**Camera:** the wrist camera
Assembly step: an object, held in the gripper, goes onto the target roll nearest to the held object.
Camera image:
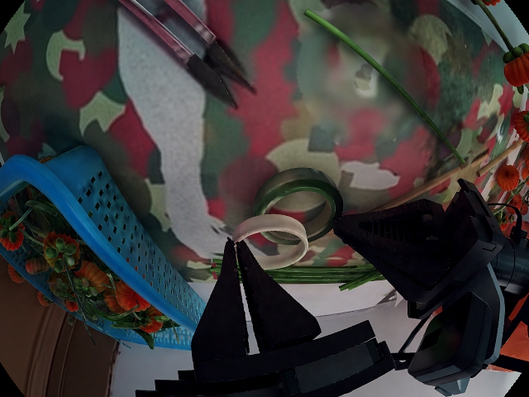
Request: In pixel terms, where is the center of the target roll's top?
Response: (300, 217)
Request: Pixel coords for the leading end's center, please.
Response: (269, 238)
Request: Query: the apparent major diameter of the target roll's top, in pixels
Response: 91 px
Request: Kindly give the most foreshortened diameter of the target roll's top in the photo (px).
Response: 65 px
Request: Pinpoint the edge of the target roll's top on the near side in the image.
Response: (296, 179)
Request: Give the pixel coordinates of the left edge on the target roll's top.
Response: (254, 225)
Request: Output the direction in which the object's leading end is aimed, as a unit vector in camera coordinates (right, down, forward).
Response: [-0.05, -0.69, 0.73]
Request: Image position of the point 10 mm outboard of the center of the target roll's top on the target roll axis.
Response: (303, 227)
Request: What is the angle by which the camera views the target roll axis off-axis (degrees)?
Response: 46.0 deg
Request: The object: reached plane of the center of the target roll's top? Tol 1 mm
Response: No
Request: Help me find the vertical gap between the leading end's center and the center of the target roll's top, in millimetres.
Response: 9.0 mm
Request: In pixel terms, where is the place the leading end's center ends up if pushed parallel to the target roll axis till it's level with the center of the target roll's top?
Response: (268, 229)
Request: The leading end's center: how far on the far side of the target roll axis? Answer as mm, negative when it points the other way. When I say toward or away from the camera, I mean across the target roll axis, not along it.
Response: 5.9
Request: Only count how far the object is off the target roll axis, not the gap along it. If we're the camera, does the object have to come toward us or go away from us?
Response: toward us
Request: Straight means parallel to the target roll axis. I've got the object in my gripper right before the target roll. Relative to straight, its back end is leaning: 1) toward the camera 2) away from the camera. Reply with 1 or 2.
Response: 2
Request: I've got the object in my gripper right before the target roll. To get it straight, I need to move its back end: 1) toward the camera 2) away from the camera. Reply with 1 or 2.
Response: 1
